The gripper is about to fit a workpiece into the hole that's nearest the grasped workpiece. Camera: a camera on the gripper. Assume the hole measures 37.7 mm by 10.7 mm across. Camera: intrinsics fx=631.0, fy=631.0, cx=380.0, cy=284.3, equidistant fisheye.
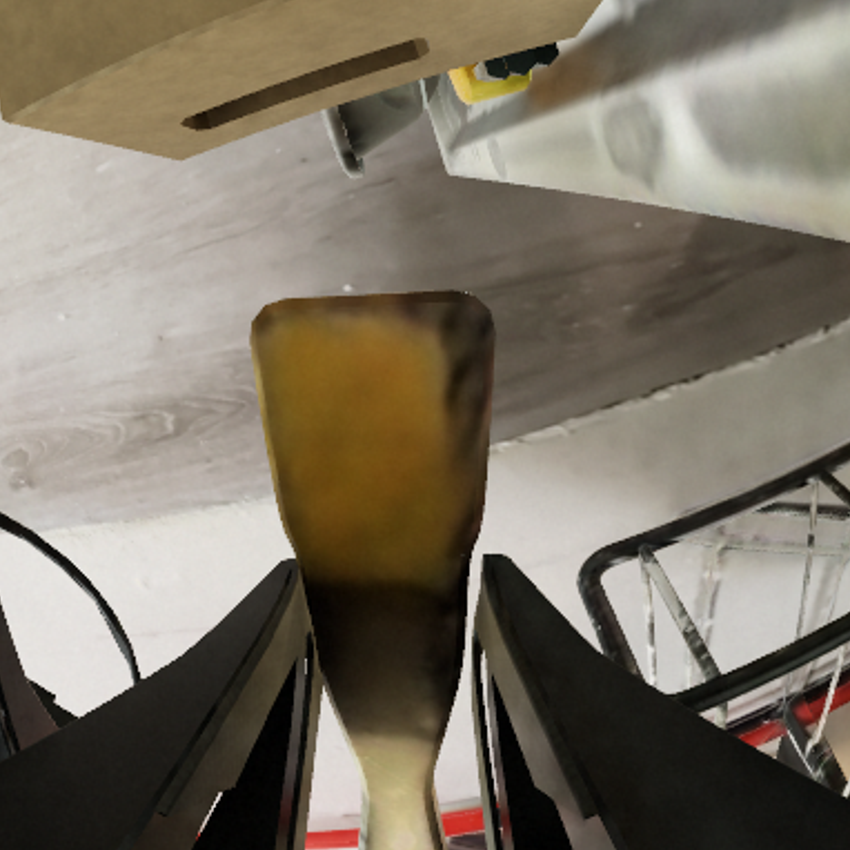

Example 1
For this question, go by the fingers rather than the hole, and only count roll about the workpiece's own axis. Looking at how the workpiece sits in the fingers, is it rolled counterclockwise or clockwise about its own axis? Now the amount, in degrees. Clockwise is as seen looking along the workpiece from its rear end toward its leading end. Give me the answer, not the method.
4.9 degrees counterclockwise
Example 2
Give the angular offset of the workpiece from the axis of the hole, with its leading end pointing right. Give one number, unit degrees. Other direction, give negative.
+13.3
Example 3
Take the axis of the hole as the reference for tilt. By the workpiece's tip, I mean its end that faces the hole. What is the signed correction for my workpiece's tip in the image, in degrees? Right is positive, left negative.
-13.3°
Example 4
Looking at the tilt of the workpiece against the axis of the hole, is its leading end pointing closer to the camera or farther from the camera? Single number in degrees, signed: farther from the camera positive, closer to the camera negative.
+3.0
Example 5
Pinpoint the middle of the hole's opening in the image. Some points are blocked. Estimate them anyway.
(305, 85)
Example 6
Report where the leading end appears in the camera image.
(368, 293)
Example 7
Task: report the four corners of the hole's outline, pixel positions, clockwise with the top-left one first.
(174, 122), (428, 34), (430, 55), (201, 132)
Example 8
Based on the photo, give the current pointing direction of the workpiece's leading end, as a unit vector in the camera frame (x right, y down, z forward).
[-0.06, -1.00, -0.01]
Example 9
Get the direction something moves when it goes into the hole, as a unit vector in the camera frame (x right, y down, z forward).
[-0.29, -0.96, -0.06]
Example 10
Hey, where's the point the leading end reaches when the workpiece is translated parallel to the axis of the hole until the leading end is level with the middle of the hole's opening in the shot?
(305, 84)
